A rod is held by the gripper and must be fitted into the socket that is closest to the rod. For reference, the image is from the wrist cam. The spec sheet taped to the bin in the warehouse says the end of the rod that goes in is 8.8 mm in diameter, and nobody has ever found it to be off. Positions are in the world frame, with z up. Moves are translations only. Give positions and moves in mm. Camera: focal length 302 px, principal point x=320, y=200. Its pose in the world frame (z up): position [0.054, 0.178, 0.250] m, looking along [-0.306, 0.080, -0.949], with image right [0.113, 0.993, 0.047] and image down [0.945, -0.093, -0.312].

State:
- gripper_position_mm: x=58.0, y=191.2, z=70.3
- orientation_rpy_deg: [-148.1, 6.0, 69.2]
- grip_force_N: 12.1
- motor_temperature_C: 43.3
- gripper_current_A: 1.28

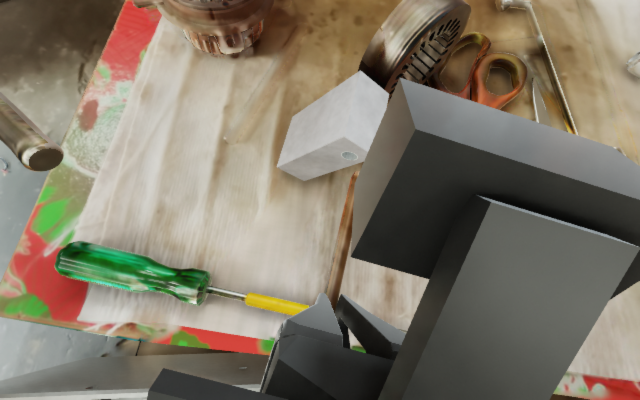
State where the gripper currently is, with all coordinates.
x=58.0, y=191.2, z=70.3
